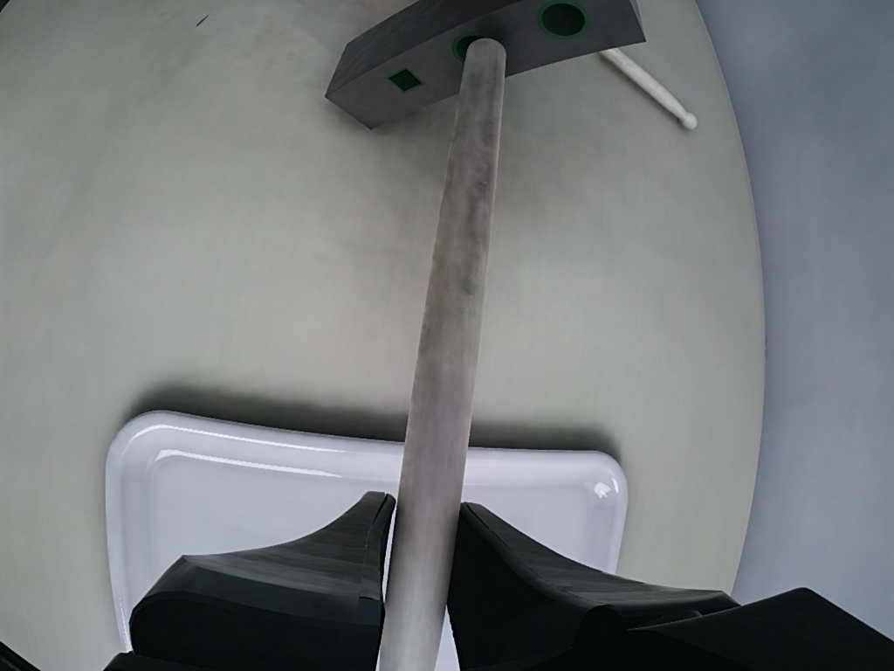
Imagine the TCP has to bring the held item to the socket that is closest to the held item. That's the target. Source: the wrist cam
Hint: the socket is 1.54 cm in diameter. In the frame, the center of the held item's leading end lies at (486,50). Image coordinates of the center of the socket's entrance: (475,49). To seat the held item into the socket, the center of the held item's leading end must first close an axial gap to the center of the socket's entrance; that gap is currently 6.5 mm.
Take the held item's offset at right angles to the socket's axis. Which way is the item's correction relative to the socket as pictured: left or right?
Left

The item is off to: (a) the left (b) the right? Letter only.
b

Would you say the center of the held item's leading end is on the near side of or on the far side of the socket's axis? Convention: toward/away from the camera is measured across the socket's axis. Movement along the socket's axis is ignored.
near side

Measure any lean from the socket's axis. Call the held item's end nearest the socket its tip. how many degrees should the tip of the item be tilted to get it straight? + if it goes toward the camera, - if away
+4.9°

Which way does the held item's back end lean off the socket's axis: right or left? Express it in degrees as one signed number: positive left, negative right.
-0.8
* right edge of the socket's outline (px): (495,53)
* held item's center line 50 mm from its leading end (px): (474,143)
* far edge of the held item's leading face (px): (484,63)
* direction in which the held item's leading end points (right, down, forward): [0.13, -0.96, 0.26]
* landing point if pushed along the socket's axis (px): (488,40)
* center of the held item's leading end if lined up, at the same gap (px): (473,60)
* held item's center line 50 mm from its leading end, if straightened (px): (471,151)
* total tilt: 5.0°
